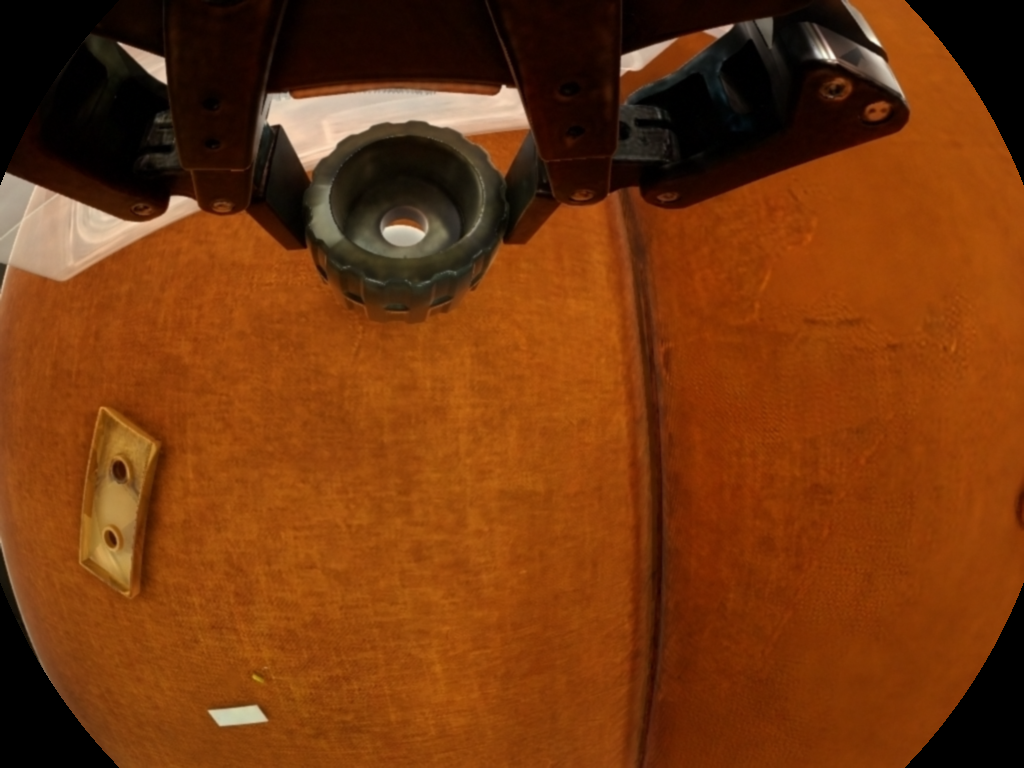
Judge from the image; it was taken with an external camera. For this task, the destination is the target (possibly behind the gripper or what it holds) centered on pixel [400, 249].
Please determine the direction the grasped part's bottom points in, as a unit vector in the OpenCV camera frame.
[-0.29, 0.10, 0.95]
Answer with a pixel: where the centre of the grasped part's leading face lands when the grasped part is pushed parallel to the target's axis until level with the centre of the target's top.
(401, 255)
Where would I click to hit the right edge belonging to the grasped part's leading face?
(490, 246)
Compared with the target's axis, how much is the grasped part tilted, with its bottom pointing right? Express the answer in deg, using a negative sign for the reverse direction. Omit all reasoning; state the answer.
1
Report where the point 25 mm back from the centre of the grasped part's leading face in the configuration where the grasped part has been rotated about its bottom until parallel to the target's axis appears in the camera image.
(407, 198)
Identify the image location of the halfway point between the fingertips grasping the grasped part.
(408, 217)
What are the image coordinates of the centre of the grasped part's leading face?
(403, 239)
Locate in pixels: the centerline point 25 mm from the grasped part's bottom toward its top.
(406, 199)
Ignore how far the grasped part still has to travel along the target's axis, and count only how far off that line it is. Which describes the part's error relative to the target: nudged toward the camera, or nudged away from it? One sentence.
It's nudged toward the camera.
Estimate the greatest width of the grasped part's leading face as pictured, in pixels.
176 px
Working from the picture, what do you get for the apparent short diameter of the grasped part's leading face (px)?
155 px
